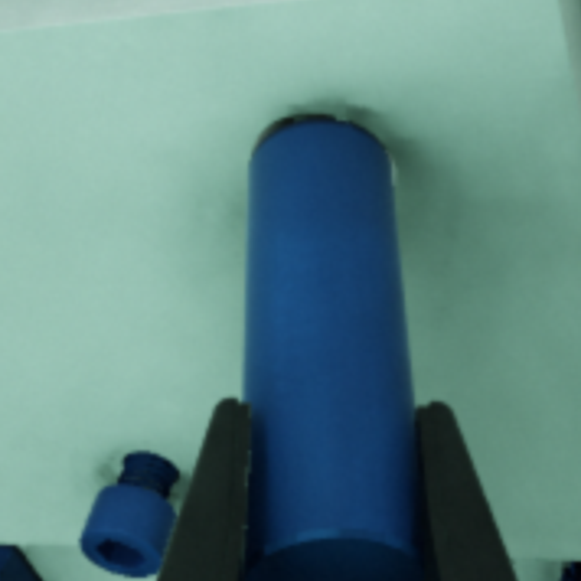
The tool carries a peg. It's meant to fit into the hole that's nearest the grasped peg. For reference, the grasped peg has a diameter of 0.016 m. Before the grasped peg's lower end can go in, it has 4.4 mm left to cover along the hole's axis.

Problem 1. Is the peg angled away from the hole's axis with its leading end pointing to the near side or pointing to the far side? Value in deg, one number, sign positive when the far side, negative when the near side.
4
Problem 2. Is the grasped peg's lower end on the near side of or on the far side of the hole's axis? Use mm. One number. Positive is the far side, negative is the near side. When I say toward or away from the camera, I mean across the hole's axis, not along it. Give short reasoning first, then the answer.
Leading end at [319, 169], hole at [323, 169]
Gap along the axis ≈ 4.4 mm
Pushed straight in, it lands at [327, 142]
Its miss has a component of 26.9 px to the near side
Scale that way ≈ 6.24 px/mm
Offset = 26.9 / 6.24 = 4.3 mm
Final answer: -4.3
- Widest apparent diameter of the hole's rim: 146 px
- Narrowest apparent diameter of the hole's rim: 102 px
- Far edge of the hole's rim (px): [309, 217]
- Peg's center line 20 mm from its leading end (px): [324, 307]
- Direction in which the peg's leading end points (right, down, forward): [-0.03, -0.65, 0.76]
